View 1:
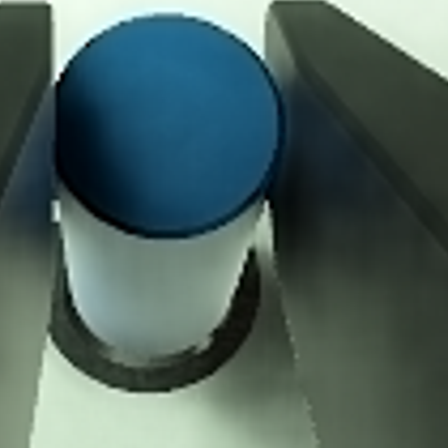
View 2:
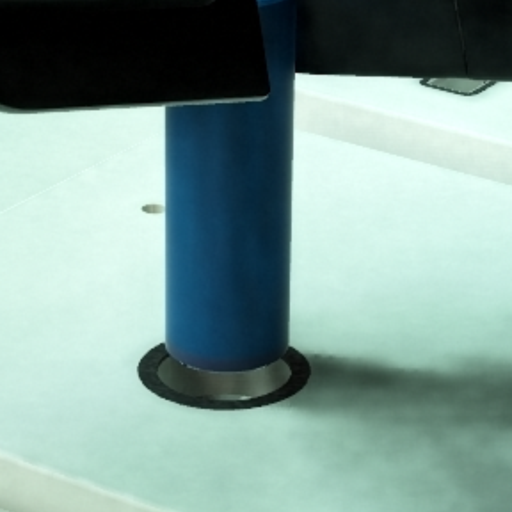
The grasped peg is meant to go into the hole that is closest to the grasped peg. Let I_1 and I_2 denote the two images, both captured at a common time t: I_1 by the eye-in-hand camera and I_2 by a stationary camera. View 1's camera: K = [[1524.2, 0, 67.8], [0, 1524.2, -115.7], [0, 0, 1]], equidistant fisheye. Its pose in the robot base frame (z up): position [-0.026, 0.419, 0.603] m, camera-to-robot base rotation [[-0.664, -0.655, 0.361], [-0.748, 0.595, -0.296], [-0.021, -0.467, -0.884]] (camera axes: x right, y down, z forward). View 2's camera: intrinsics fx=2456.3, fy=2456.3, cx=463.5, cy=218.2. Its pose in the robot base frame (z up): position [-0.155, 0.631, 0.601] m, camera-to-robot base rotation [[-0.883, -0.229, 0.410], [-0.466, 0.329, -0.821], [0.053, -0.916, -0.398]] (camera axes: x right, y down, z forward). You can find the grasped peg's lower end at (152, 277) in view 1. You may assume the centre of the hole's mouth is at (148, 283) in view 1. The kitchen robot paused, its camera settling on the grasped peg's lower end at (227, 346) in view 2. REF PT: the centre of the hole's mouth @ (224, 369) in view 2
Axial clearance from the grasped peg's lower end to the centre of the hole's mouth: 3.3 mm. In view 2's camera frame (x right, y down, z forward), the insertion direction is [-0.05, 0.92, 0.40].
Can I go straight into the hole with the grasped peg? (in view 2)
Yes. It's lined up and straight, so slide it straight in.
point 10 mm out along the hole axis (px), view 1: (151, 259)
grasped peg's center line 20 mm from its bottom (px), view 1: (156, 227)
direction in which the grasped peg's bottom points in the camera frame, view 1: [0.03, 0.45, 0.89]
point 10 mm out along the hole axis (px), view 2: (225, 298)
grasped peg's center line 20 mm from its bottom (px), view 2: (228, 203)
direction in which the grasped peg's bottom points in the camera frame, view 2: [-0.05, 0.91, 0.42]
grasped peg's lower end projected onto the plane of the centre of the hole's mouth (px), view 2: (226, 369)
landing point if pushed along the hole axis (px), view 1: (151, 284)
